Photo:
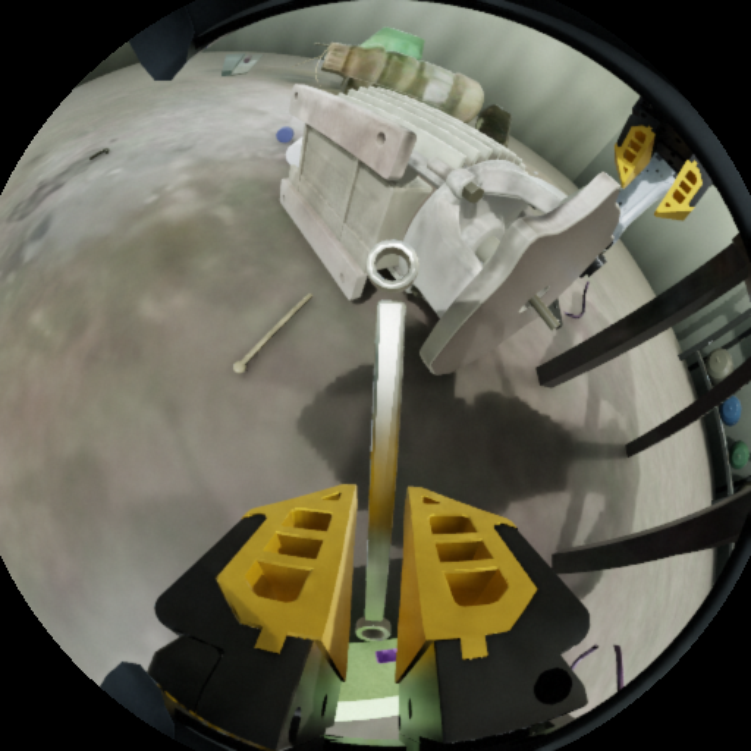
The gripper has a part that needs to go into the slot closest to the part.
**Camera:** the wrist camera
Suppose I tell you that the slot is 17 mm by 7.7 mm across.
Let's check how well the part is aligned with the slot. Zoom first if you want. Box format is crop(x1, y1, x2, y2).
crop(280, 540, 430, 690)
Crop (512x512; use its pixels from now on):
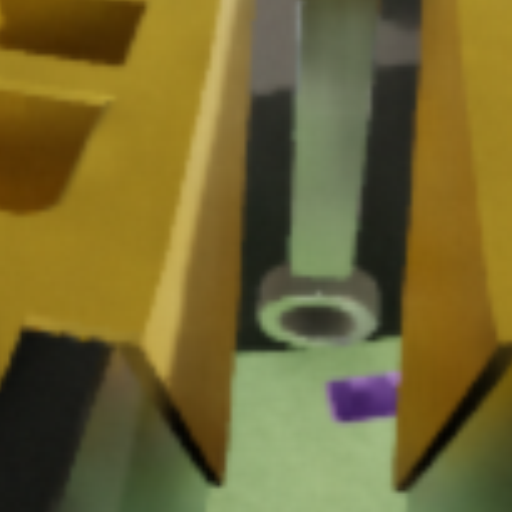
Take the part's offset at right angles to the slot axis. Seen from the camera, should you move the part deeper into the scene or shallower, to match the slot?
Shallower
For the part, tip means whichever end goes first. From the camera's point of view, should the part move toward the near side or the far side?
Toward the near side.
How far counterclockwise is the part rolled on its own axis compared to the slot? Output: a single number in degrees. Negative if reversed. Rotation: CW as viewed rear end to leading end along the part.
-12
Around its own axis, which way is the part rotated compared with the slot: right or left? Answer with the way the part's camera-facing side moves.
left
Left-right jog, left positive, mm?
-12.0 mm
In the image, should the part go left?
No
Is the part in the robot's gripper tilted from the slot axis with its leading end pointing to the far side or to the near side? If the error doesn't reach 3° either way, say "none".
none
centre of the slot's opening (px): (390, 394)
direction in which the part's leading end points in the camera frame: [-0.04, 0.99, 0.13]
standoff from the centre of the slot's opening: 10.6 mm
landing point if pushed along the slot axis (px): (313, 363)
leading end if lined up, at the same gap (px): (397, 364)
